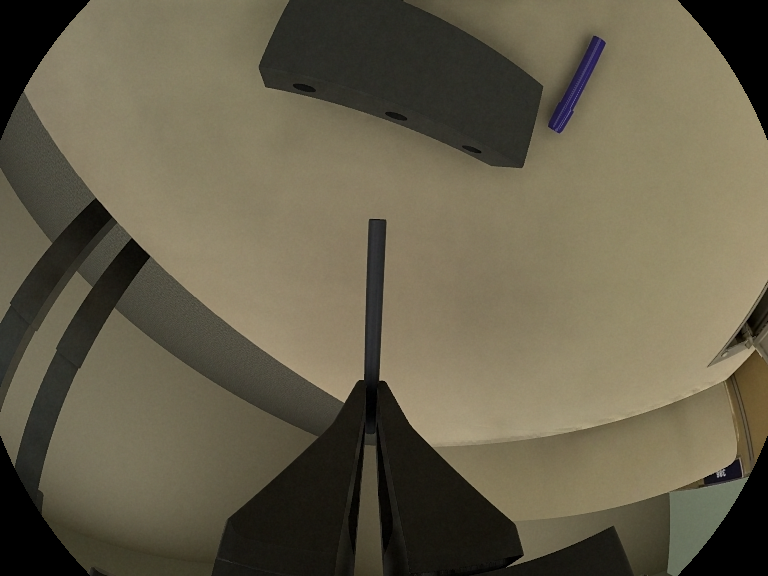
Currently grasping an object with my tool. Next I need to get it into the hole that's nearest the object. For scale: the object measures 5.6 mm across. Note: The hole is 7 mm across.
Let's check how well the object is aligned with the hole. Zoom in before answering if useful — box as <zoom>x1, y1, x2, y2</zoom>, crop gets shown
<zoom>250, 60, 520, 330</zoom>
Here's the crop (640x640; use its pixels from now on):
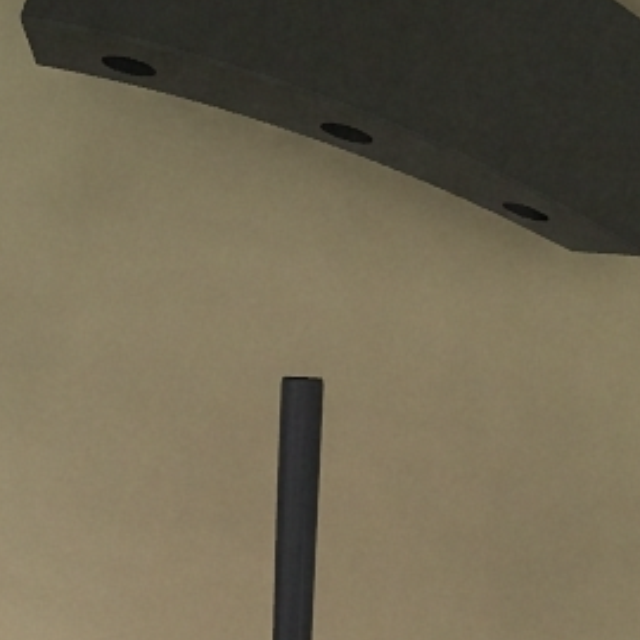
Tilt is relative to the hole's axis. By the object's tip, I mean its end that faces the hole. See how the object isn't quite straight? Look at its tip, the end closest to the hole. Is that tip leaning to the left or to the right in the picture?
Left
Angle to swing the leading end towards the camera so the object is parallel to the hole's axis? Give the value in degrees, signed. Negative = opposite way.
4
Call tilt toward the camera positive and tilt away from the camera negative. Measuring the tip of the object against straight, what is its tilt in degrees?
-4°
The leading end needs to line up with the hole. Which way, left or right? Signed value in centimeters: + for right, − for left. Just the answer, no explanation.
-0.4
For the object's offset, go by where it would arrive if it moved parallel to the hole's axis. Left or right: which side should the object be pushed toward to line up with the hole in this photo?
left
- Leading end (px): (302, 377)
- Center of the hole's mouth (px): (346, 133)
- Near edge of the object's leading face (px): (302, 377)
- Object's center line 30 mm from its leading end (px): (293, 597)
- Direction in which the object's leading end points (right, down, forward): [0.05, -0.96, -0.26]
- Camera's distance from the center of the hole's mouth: 9.1 cm
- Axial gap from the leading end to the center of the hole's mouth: 3.3 cm
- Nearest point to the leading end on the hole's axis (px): (273, 369)
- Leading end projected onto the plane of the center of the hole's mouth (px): (375, 142)
